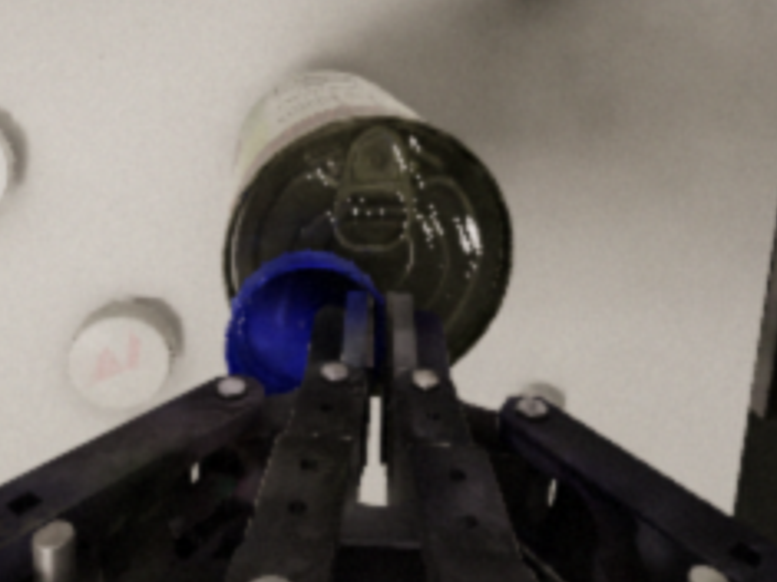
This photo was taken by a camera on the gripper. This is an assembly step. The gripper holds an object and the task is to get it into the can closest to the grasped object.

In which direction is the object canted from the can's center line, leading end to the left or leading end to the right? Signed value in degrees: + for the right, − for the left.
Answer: 0
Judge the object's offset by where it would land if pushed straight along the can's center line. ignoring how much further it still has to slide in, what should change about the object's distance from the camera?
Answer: make it closer
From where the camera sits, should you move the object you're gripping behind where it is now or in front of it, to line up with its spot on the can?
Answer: In front
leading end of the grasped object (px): x=306, y=322
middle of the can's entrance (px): x=372, y=260
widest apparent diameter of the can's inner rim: 289 px
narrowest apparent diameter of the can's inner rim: 269 px
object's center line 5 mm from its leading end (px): x=307, y=331
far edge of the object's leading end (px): x=328, y=390
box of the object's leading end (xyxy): [226, 248, 381, 394]
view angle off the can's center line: 23°
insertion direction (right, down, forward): [-0.16, -0.16, 0.98]
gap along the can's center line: 1.6 mm
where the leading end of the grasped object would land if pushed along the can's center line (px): x=305, y=319
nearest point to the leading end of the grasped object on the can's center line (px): x=373, y=262
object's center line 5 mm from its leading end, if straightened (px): x=307, y=331
